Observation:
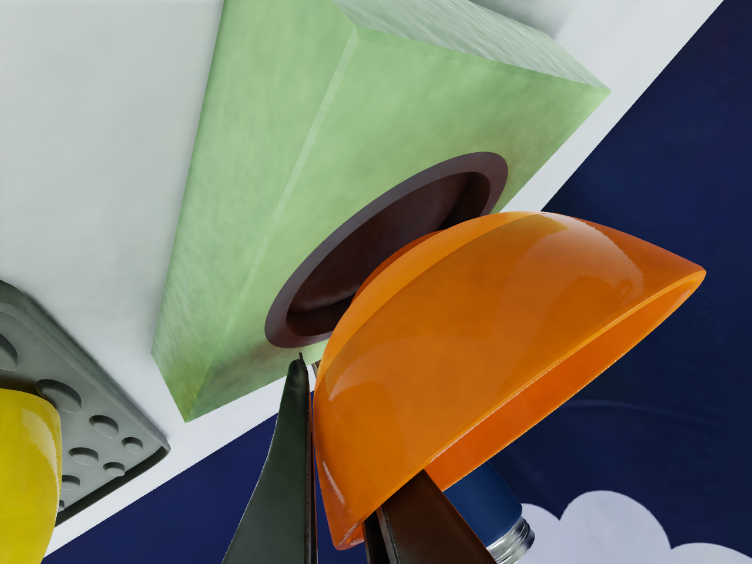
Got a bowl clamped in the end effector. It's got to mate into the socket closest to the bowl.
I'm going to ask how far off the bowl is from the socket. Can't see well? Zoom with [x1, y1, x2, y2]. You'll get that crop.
[130, 80, 580, 530]
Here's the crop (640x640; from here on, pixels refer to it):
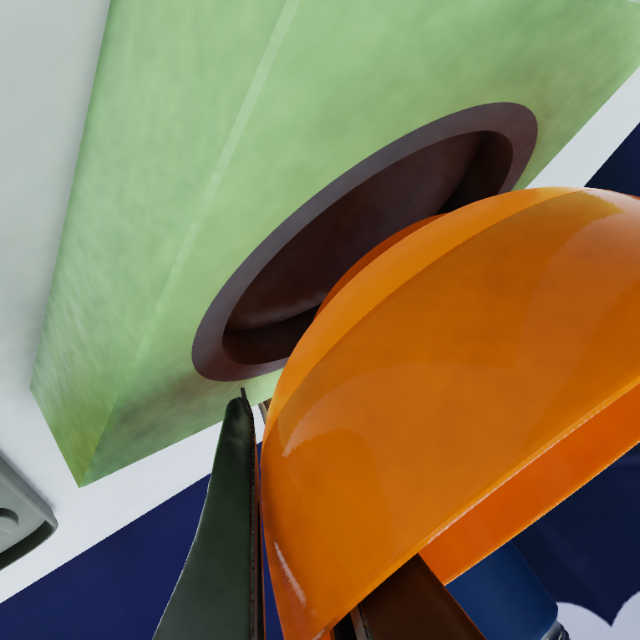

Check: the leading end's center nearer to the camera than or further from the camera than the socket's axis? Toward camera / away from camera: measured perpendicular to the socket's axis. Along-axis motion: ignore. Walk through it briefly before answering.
Leading end at [402, 294], socket at [374, 261]
Gap along the axis ≈ 9.8 mm
Pushed straight in, it lands at [379, 264]
Its miss has a component of 4.9 px further from the camera
Scale that way ≈ 1.22 px/mm
Offset = 4.9 / 1.22 = 4.0 mm
=> Further

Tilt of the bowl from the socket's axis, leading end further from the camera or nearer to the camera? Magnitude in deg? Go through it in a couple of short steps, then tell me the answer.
If it were straight, the bowl would be seen about 77° from end-on
It's seen about 64° from end-on
Its tail end leans 77 - 64 = 13° nearer to the camera, so its leading end points further from the camera
=> Further, 13°
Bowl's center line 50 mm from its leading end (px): [541, 468]
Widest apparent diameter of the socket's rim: 356 px
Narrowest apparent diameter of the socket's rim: 112 px
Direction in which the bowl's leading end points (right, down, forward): [-0.52, -0.70, 0.49]
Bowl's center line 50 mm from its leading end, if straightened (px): [537, 471]
